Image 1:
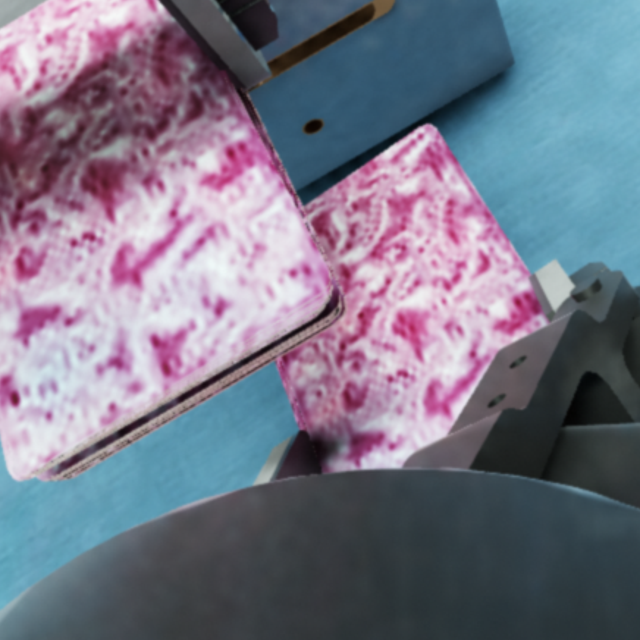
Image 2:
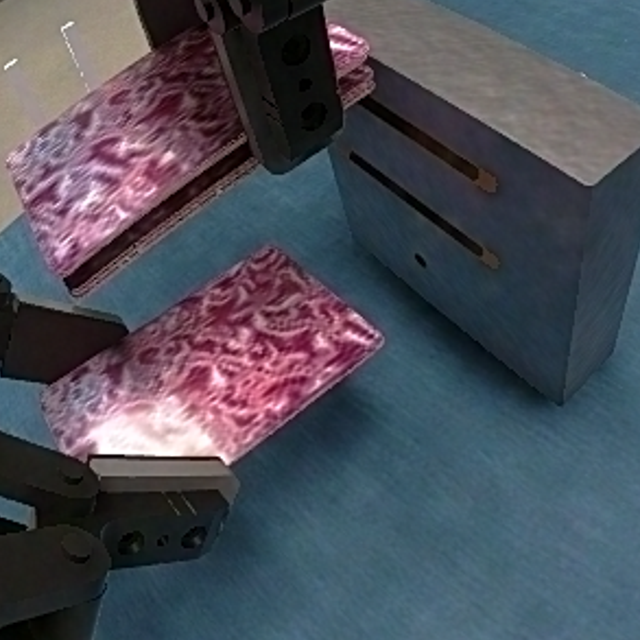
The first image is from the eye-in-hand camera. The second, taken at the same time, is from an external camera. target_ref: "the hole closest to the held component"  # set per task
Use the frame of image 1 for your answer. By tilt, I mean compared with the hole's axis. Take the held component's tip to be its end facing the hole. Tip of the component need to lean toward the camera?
Yes
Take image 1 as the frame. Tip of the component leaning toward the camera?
No
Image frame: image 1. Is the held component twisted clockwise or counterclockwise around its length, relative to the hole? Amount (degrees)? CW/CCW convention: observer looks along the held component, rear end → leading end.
Counterclockwise, 5.2 degrees
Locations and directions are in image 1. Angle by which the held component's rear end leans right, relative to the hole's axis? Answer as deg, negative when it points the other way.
-0.6
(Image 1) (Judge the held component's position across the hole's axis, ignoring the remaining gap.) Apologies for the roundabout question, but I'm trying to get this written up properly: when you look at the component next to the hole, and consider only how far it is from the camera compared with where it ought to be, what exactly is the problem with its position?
It's too far from the camera
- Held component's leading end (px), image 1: (333,190)
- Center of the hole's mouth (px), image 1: (270,70)
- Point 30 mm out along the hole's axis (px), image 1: (315,157)
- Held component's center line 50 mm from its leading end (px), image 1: (411,350)
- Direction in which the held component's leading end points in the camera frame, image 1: [-0.40, -0.69, 0.60]
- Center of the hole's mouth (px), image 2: (409,199)
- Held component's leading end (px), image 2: (323,288)
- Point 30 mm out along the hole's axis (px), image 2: (328,259)
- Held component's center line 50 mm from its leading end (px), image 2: (177,386)
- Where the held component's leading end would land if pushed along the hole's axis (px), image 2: (411,220)
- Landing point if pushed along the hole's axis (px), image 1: (283,92)
